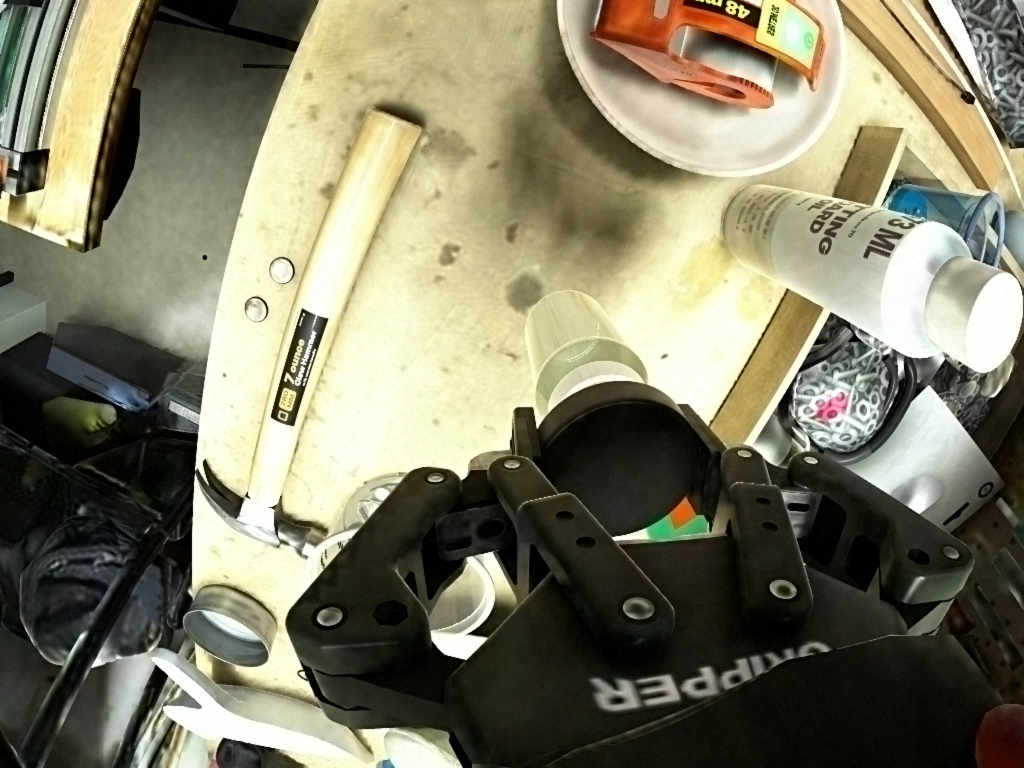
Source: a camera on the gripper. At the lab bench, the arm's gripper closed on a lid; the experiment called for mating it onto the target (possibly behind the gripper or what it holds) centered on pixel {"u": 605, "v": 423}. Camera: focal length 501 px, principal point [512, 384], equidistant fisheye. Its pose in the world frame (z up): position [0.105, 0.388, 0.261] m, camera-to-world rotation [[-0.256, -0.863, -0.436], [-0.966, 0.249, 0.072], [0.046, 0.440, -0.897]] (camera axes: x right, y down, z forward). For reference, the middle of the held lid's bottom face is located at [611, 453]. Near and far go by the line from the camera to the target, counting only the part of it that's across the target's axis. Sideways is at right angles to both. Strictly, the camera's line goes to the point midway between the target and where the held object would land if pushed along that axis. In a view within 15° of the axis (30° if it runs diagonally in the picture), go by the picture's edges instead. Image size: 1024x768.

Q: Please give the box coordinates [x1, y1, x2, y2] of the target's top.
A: [551, 374, 657, 467]
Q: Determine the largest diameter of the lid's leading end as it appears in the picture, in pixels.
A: 163 px
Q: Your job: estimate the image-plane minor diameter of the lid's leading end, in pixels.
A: 130 px
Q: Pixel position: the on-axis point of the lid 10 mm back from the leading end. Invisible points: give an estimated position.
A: [618, 473]
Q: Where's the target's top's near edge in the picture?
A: [587, 378]
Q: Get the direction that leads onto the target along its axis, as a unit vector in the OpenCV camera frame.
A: [-0.05, -0.44, 0.90]
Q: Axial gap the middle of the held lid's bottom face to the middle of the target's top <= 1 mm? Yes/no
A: No
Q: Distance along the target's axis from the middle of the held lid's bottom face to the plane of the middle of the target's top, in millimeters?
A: 33.0 mm
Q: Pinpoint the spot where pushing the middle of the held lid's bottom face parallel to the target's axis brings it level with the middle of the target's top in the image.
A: [591, 402]
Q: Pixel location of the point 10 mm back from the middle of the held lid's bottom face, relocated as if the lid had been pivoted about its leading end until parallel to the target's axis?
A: [618, 473]
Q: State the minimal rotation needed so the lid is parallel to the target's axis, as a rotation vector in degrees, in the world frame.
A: [0, 1, 0]
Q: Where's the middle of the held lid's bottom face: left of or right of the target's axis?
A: Left
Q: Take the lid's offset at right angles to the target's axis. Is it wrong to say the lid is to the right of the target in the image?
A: Yes
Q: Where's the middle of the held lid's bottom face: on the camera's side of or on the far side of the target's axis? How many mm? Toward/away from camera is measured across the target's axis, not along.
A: Camera's side, 10.8 mm
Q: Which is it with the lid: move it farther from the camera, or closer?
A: Move it farther from the camera, 10.8 mm.
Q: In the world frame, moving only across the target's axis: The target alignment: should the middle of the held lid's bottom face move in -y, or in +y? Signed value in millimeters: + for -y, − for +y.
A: 3.6
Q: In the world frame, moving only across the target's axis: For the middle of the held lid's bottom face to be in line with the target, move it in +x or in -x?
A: -x
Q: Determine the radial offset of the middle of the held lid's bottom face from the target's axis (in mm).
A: 10.9 mm
